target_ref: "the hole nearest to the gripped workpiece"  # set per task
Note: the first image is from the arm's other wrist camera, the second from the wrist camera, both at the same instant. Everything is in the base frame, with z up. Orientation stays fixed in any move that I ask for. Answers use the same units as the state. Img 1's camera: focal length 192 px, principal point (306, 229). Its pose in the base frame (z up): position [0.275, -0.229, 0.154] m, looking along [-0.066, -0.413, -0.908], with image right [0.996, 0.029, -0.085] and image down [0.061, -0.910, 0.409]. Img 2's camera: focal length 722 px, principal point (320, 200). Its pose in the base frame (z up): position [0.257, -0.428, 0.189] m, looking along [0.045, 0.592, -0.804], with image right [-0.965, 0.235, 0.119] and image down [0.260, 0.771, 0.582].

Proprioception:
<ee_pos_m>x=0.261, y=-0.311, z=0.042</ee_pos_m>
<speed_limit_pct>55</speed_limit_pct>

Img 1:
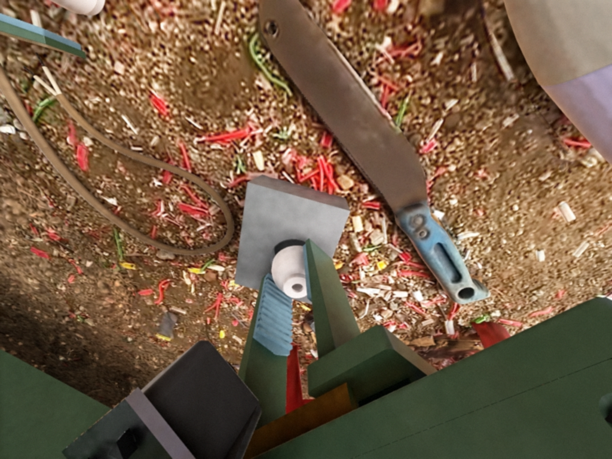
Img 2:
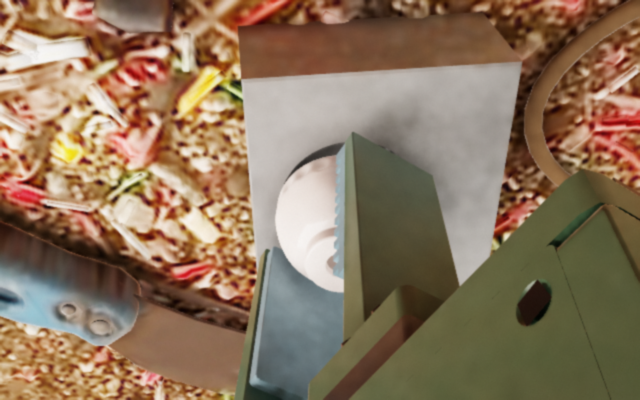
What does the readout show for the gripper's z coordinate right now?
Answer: 0.042
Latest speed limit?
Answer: 55%
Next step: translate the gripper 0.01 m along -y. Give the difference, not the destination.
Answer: x=0.000, y=-0.010, z=0.000
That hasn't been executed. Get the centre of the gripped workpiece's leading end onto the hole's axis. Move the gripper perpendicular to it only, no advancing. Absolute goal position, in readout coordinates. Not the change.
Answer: x=0.259, y=-0.310, z=0.042
